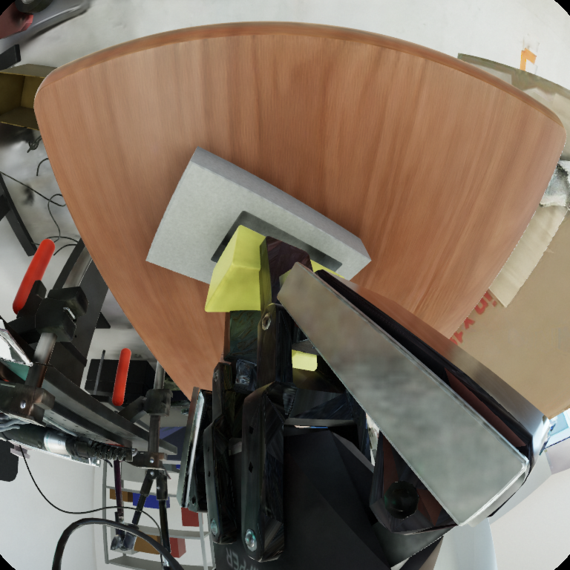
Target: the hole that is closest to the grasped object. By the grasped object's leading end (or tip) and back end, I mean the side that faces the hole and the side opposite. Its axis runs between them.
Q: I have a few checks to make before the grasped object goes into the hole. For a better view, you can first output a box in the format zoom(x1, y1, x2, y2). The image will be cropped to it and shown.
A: zoom(200, 160, 410, 370)
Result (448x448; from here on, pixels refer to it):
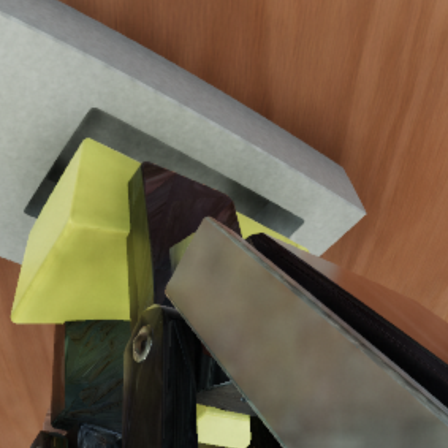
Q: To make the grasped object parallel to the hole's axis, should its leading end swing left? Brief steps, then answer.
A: Leading end at (173, 238)
10 mm back along its center line: (175, 269)
If it were straight, that would be at (179, 270)
The difference has a component of 3.8 px left
At about 4.65 px/mm, that's 3.8 / 4.65 = 0.8 mm
Its back end leans asin(0.8 / 10) = 5° that way, so its leading end points right
=> Yes
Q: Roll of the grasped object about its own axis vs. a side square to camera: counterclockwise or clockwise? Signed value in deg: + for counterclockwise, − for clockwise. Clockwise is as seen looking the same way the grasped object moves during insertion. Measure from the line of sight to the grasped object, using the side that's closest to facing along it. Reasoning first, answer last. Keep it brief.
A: Across its leading end, its midline runs from (54, 185) to (274, 283)
Square to the camera, that would run from (45, 244) to (302, 232)
So it's rolled about 34° clockwise
=> -34
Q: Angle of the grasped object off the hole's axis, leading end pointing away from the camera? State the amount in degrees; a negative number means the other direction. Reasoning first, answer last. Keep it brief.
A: If it were straight, the grasped object would be seen about 45° from end-on
It's seen about 42° from end-on
Its back end leans 45 - 42 = 3° closer to the camera, so its leading end points farther from the camera
=> 3
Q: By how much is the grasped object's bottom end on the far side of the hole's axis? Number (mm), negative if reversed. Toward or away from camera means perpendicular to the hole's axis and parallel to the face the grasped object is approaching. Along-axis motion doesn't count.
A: -0.8
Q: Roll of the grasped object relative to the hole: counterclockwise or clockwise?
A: Counterclockwise
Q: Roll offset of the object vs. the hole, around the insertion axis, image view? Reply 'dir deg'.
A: ccw 3
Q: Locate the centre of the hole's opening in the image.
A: (171, 214)
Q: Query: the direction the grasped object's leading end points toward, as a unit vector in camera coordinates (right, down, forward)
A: [-0.04, -0.70, 0.71]
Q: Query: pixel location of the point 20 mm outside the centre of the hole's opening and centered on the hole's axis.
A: (182, 276)
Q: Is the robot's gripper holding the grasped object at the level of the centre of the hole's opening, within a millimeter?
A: No
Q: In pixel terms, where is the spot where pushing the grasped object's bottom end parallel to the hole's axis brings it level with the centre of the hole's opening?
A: (169, 212)
